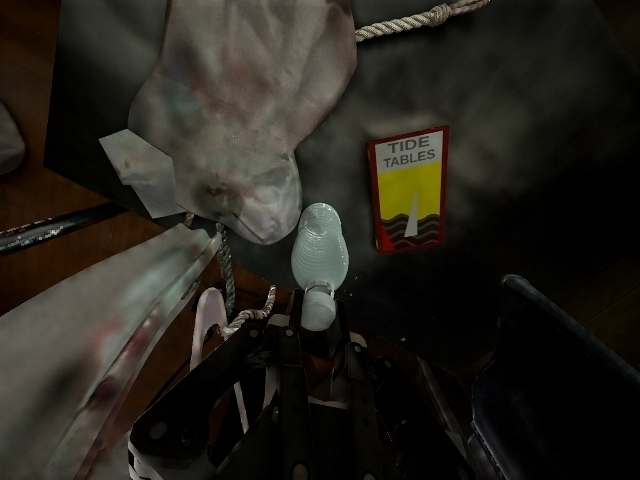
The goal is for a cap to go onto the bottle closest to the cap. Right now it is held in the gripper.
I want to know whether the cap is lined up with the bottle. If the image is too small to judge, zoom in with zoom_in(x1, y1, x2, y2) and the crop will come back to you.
zoom_in(270, 230, 370, 330)
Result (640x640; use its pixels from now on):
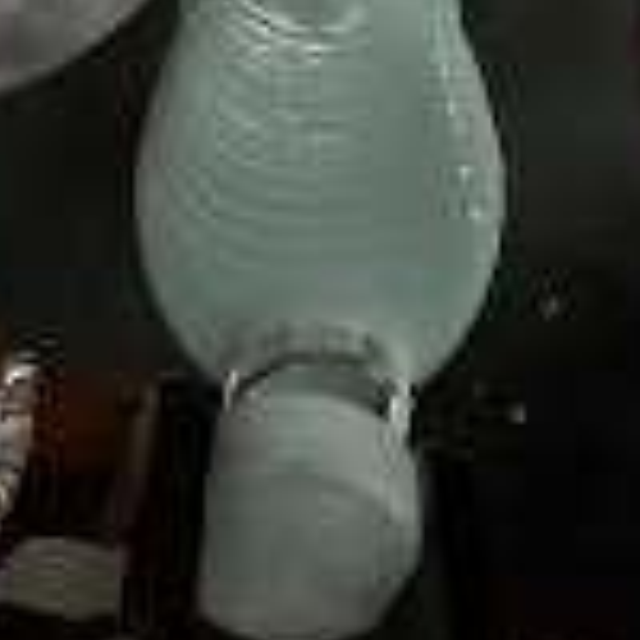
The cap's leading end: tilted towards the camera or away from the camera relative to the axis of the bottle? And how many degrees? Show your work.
If it were straight, the cap would be seen about 42° from end-on
It's seen about 43° from end-on
Its tail end leans 43 - 42 = 1° away from the camera, so its leading end points towards the camera
=> Towards, 1 degree
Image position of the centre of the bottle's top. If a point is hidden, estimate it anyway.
(318, 426)
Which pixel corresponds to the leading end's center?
(296, 487)
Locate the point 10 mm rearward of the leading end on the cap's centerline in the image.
(295, 549)
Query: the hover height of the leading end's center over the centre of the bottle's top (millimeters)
11.6 mm
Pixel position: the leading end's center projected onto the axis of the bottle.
(319, 488)
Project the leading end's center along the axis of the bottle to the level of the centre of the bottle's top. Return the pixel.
(296, 424)
